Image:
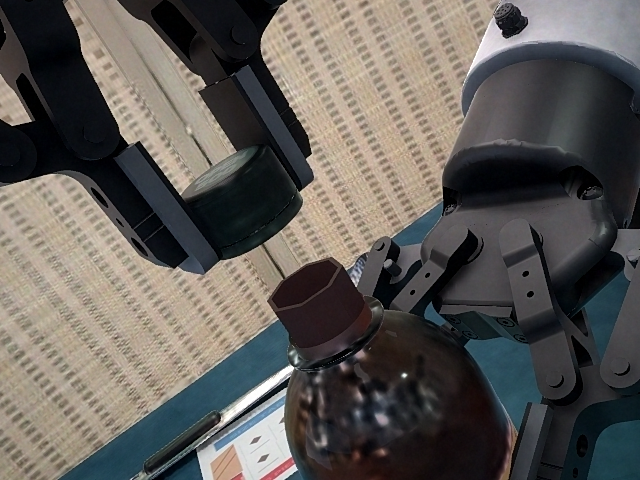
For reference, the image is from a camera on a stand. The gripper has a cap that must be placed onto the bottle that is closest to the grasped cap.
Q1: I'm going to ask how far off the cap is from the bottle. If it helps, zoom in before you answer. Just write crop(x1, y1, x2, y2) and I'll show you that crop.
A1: crop(180, 140, 380, 340)
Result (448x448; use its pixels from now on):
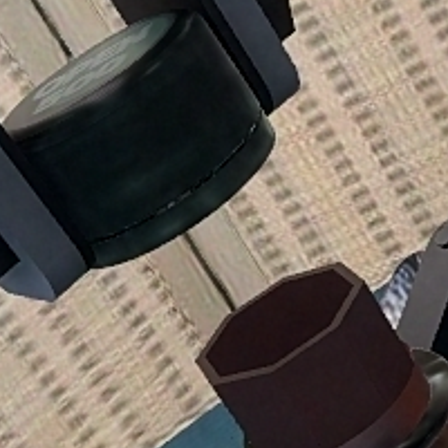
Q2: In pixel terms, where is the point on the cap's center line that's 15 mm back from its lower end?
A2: (108, 97)
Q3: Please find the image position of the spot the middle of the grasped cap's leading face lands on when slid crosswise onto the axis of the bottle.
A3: (196, 195)
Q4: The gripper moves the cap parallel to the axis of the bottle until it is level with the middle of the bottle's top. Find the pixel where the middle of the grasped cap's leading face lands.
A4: (255, 318)
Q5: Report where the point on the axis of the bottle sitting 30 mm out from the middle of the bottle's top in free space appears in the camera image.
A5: (152, 126)
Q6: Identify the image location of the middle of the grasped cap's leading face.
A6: (175, 195)
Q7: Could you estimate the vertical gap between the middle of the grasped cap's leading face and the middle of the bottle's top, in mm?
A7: 19.8 mm
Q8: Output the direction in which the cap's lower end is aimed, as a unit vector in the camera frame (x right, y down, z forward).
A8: [0.51, 0.78, 0.36]
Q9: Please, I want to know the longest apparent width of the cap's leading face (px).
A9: 238 px
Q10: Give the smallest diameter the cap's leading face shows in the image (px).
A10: 69 px
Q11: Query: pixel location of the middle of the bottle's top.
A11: (277, 321)
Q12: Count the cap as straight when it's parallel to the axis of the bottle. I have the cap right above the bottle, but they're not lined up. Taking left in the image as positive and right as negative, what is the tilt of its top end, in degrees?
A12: 2°
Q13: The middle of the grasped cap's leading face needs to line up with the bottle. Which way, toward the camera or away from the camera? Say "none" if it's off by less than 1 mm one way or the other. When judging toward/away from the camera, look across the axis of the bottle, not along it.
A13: Toward
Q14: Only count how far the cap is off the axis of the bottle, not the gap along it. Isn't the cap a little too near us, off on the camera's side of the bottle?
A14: No
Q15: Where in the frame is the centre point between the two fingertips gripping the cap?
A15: (123, 147)
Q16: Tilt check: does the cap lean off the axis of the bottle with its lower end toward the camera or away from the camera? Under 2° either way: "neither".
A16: neither
